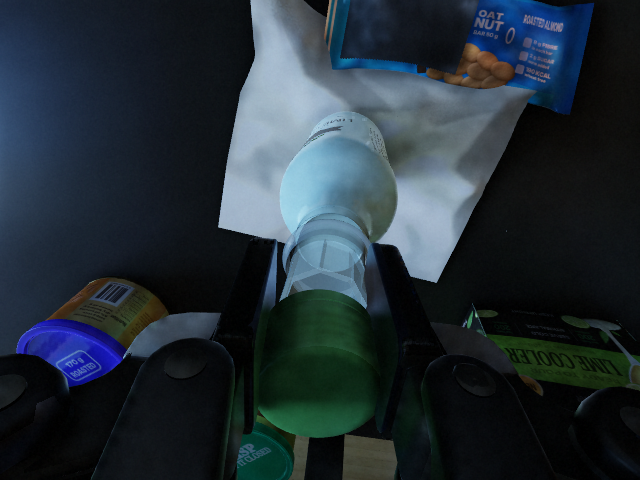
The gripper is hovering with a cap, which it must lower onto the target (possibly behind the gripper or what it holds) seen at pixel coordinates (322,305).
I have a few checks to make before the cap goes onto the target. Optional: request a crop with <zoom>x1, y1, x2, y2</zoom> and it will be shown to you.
<zoom>230, 230, 430, 430</zoom>
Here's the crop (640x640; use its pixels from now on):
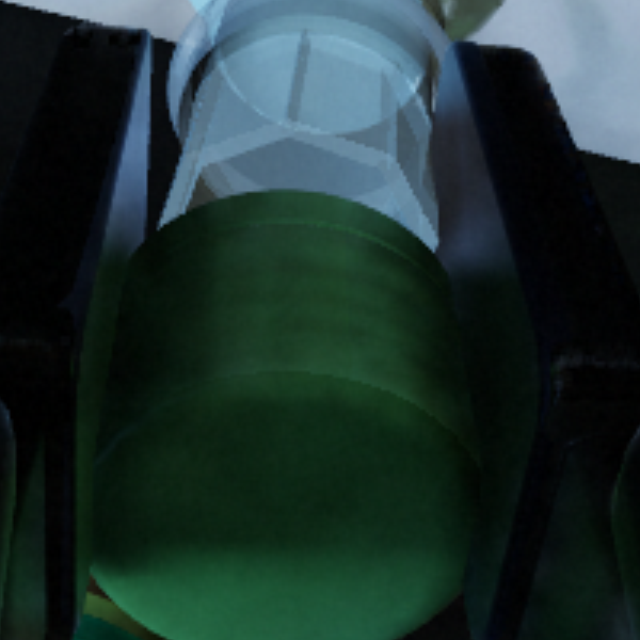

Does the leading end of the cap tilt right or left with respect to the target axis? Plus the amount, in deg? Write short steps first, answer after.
Leading end at (283, 335)
10 mm back along its center line: (283, 442)
If it were straight, that would be at (267, 443)
The difference has a component of 15.1 px right
At about 15.45 px/mm, that's 15.1 / 15.45 = 1.0 mm
Its tail end leans asin(1.0 / 10) = 6° that way, so its leading end points left
Answer: Left, 6°

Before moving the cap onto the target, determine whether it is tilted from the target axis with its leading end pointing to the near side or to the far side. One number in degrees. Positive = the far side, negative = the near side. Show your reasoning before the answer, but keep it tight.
Leading end at (283, 335)
10 mm back along its center line: (283, 442)
If it were straight, that would be at (267, 443)
The difference has a component of 2.7 px to the near side
At about 11.0 px/mm, that's 2.7 / 11.0 = 0.2 mm
Its tail end leans asin(0.2 / 10) = 1° that way, so its leading end points to the far side
Answer: 1

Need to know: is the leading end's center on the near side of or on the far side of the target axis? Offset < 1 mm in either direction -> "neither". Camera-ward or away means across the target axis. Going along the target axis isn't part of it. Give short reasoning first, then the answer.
Leading end at (283, 335), target at (294, 240)
Gap along the axis ≈ 3.8 mm
Pushed straight on, it lands at (288, 300)
Its miss has a component of 60.3 px to the far side
Scale that way ≈ 10.54 px/mm
Offset = 60.3 / 10.54 = 5.7 mm
Answer: Far side

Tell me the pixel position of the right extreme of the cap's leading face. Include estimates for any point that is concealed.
(459, 351)

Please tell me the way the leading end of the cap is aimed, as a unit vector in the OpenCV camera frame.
[0.00, -0.45, 0.89]

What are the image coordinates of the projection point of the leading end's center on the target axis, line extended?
(289, 274)
